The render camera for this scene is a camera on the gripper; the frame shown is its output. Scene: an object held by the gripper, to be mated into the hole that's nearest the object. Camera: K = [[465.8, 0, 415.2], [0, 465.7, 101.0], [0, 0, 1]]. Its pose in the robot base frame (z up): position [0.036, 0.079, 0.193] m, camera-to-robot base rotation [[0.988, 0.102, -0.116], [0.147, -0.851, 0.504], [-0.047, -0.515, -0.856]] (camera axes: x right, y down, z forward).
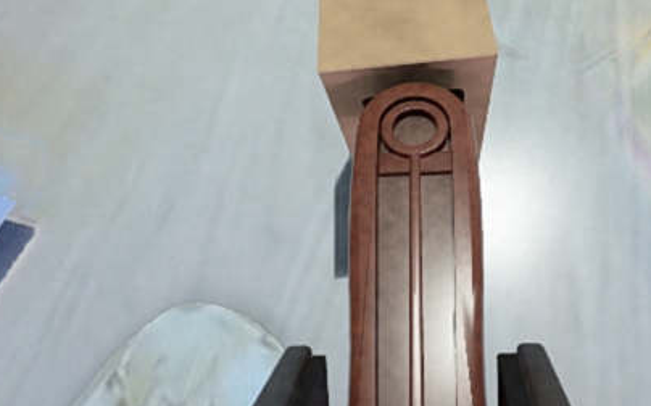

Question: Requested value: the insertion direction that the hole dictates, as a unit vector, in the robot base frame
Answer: [-0.23, 0.97, 0.00]

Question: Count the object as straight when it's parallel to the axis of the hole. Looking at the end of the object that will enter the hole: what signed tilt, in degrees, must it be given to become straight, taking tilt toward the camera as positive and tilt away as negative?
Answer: 8°

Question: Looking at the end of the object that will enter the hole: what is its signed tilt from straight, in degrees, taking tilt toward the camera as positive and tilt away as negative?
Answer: -8°

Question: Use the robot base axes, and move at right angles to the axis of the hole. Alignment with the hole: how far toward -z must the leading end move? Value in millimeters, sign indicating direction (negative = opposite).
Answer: 13.5

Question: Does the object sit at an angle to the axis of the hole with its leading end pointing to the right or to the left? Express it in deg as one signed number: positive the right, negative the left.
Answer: 4

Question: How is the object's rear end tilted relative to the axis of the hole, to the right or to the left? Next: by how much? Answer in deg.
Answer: left, 4°

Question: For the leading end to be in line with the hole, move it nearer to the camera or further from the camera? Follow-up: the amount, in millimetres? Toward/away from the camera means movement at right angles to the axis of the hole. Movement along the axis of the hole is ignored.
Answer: further, 13.5 mm

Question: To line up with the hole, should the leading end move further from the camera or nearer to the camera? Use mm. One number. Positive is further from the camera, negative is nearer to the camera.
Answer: 13.5

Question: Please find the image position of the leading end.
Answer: (415, 92)

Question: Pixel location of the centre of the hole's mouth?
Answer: (414, 103)

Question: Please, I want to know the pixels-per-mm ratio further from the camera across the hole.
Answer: 1.8

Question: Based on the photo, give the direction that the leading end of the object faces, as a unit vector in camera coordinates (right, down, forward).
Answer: [-0.01, -0.78, 0.62]

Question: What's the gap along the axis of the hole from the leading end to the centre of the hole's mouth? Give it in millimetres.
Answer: 4.6 mm

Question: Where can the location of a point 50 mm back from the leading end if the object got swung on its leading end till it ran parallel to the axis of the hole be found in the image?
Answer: (436, 297)

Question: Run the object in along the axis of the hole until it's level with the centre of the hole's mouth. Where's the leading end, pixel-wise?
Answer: (413, 77)
